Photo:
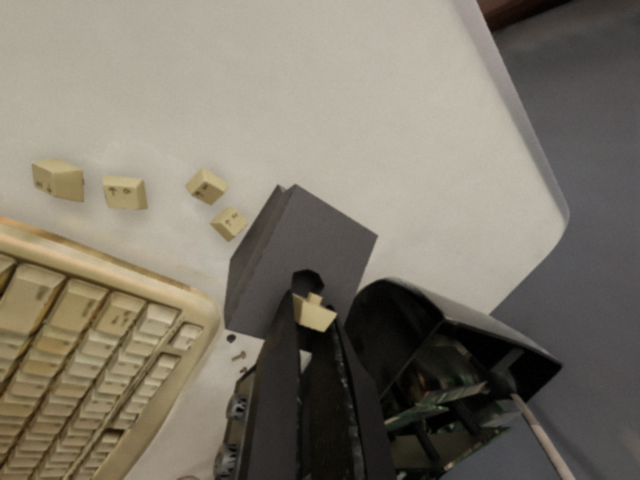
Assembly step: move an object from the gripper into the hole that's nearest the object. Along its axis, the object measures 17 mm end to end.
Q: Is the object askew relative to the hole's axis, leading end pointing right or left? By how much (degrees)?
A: left, 1°
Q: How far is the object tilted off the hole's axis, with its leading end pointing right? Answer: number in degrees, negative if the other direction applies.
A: -1
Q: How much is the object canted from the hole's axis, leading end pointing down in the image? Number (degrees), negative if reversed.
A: 1
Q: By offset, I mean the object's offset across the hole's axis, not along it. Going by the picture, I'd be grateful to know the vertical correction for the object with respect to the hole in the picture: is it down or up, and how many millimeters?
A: Up, 8 mm
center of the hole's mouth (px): [307, 284]
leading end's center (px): [303, 303]
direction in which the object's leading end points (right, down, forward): [-0.44, 0.01, 0.90]
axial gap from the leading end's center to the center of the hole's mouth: 0.3 cm
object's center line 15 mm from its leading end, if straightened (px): [316, 313]
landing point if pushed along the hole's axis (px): [301, 302]
